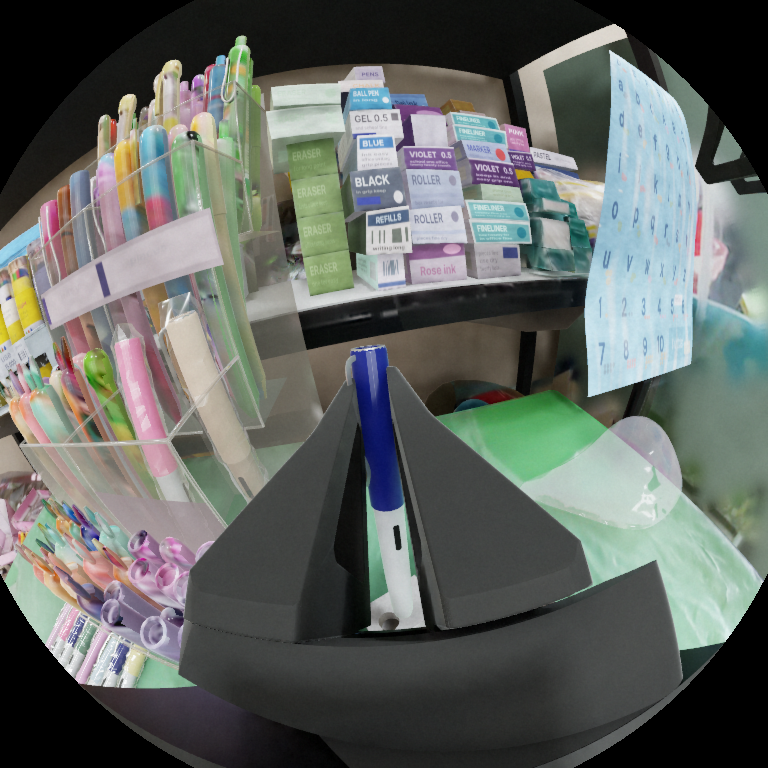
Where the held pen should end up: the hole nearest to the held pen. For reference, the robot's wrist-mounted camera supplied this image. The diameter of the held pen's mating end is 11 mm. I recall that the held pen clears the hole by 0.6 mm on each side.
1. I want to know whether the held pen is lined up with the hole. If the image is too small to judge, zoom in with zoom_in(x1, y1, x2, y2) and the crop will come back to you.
zoom_in(360, 570, 460, 670)
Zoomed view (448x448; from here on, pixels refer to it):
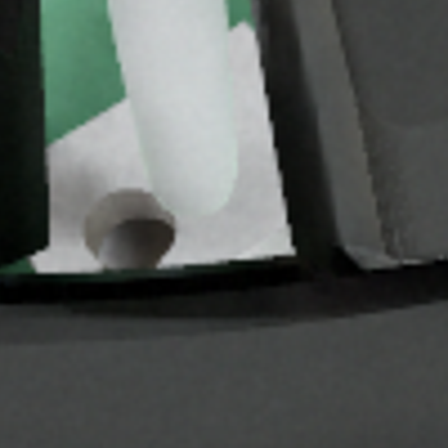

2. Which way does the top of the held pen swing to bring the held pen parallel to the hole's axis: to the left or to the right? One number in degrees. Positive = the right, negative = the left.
-5

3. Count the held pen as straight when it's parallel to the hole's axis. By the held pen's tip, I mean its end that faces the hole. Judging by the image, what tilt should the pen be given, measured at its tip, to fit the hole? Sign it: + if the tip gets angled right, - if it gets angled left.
5°

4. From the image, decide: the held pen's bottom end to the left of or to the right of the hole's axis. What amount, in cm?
0.92 cm right

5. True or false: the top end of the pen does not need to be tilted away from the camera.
True

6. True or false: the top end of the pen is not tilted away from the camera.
False
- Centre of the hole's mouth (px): x=129, y=229
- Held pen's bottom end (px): x=194, y=193
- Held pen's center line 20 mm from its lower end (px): x=181, y=103
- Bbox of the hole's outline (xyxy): [83, 188, 176, 270]
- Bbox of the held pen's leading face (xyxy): [156, 163, 232, 222]
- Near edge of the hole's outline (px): x=144, y=268
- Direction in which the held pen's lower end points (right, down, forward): [0.11, 0.97, 0.22]
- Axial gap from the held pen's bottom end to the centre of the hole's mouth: 1.69 cm
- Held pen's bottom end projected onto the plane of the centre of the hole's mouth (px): x=203, y=225
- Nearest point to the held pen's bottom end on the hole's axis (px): x=114, y=197
